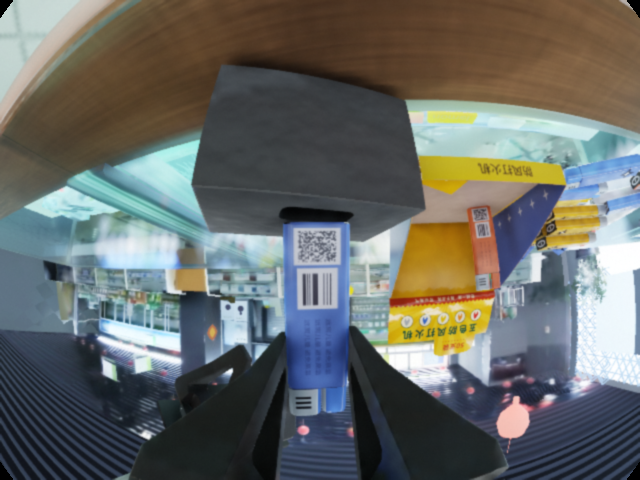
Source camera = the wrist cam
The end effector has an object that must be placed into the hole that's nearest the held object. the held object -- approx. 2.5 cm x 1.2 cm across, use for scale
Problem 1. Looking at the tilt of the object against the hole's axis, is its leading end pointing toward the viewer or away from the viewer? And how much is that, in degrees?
Toward, 15°
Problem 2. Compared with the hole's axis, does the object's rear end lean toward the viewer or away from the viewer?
Away
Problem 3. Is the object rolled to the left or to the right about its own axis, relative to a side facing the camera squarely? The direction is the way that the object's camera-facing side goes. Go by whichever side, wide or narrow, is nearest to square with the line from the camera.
Right
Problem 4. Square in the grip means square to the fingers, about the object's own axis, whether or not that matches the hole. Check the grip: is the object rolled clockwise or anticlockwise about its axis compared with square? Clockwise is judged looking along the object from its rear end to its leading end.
Clockwise
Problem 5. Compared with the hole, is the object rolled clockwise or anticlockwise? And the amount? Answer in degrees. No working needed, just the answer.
Anticlockwise, 11°
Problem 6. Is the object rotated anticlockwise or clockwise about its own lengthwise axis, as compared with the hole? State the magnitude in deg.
Anticlockwise, 11°
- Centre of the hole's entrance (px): (316, 215)
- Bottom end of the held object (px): (315, 222)
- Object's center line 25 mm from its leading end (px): (316, 287)
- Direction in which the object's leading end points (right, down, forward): [-0.01, -1.00, -0.02]
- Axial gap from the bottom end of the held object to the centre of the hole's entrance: 2.8 mm
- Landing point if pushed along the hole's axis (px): (315, 215)
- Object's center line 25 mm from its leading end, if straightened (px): (316, 288)
